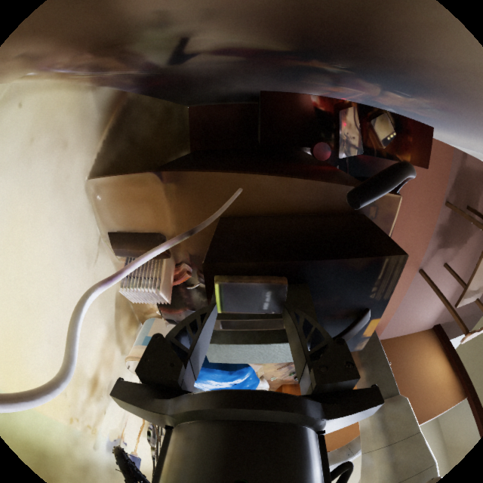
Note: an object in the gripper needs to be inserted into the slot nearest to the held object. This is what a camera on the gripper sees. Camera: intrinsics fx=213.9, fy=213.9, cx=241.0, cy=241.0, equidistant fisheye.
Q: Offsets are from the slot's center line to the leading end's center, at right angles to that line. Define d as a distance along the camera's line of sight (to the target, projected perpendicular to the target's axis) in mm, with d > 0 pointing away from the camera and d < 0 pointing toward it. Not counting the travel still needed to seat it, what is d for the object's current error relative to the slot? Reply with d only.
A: -1.9
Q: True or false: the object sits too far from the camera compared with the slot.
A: False
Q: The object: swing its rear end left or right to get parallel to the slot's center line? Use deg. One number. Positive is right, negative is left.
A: -1
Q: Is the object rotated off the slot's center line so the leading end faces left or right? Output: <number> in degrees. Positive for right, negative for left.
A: -1
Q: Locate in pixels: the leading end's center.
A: [250, 312]
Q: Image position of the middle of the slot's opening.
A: [252, 324]
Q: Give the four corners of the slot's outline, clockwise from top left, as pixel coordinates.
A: [220, 320], [285, 319], [286, 328], [218, 329]
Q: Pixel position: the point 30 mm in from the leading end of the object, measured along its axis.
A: [249, 286]
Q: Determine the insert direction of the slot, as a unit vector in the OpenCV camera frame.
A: [0.08, 0.87, 0.49]
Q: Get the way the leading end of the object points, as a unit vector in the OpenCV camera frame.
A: [0.06, 0.86, 0.51]
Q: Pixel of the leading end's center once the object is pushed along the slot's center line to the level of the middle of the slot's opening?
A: [252, 326]
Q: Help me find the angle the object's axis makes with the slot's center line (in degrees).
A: 2 degrees
